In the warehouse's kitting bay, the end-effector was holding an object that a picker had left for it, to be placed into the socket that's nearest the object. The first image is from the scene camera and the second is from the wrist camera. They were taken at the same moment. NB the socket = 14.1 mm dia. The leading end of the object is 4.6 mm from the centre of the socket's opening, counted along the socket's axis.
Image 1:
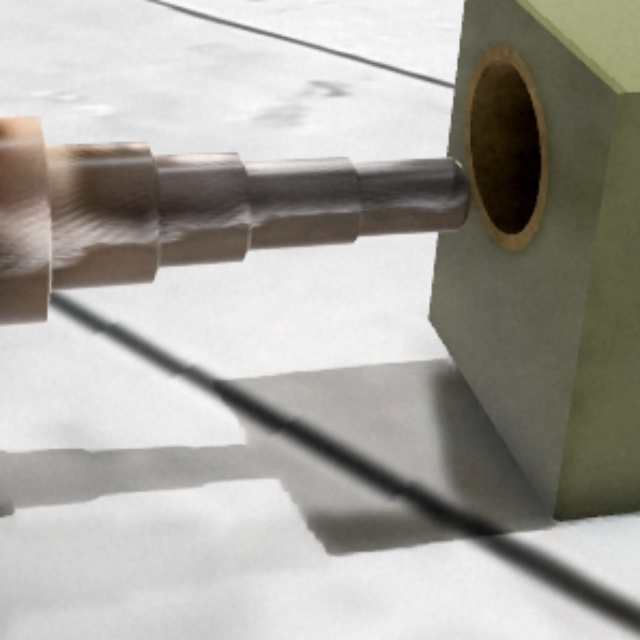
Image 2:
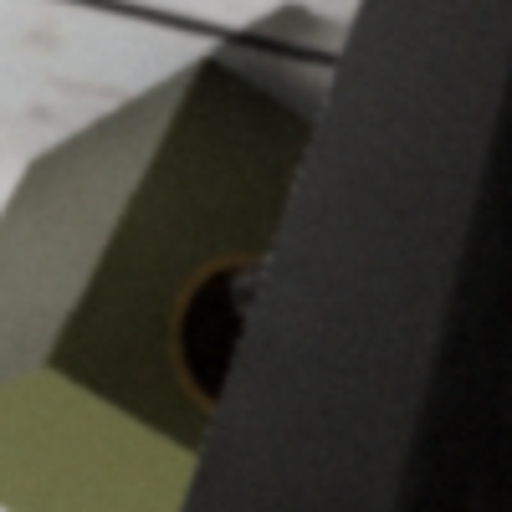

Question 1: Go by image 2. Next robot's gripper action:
Swing the object's back end 3° nearer to the camera, pivoting on its leading end. Shift the object 4 mm toward the bottom of the picture. Then push it straight in.
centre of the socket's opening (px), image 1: [503, 146]
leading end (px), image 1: [461, 193]
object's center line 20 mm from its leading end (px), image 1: [209, 208]
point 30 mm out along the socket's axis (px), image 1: [134, 169]
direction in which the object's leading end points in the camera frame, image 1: [0.98, -0.03, 0.21]
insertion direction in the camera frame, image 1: [0.96, -0.02, 0.27]
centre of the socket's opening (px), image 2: [246, 338]
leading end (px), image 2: [253, 293]
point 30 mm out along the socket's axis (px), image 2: [404, 279]
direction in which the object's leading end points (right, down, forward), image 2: [-0.62, 0.34, 0.71]
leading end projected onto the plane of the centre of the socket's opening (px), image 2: [231, 301]
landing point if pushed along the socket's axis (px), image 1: [515, 189]

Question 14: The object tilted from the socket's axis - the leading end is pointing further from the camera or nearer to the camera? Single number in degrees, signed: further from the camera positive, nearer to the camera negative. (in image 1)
-4
